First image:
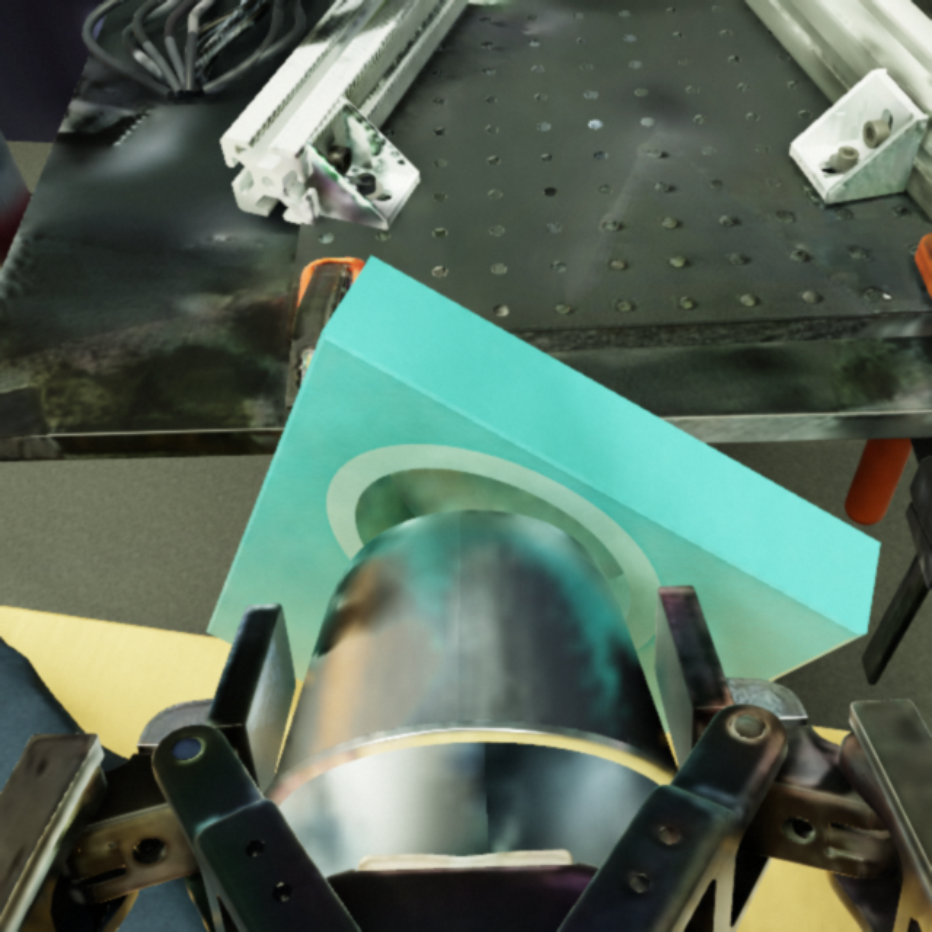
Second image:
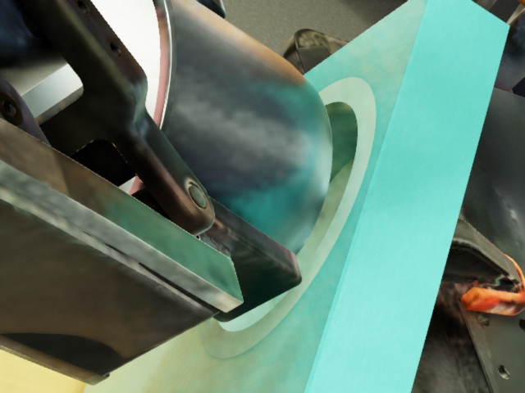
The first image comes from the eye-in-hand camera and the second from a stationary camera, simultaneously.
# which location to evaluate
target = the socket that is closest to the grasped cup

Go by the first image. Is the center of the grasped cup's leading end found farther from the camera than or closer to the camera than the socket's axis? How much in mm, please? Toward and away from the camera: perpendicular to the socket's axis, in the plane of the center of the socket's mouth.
closer, 7.2 mm
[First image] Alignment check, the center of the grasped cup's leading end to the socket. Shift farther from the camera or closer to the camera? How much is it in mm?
farther, 7.2 mm
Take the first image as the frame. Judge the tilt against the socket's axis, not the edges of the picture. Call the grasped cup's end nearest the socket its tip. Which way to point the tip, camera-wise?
Toward the camera.
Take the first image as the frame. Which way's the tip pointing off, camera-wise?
Away from the camera.
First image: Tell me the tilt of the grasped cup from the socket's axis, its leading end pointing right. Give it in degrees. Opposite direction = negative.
-19.5
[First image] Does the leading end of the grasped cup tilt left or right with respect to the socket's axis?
left
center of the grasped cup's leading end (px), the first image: [472, 590]
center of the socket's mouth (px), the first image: [488, 565]
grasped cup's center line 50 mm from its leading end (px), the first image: [476, 809]
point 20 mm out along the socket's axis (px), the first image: [457, 638]
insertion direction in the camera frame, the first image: [0.35, -0.74, 0.57]
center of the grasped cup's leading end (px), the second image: [259, 179]
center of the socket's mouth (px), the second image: [281, 214]
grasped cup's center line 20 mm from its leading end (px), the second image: [195, 160]
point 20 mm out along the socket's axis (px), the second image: [216, 179]
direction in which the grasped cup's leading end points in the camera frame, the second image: [0.77, 0.22, 0.60]
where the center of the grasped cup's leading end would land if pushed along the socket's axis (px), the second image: [296, 199]
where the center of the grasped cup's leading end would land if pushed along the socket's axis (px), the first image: [490, 548]
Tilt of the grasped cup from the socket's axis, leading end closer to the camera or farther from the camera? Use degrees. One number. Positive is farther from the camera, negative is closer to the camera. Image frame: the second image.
19.7
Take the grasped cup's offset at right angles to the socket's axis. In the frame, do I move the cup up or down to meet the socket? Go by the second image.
down
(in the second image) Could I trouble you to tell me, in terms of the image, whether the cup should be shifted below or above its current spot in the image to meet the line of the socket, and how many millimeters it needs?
Below, 5.1 mm
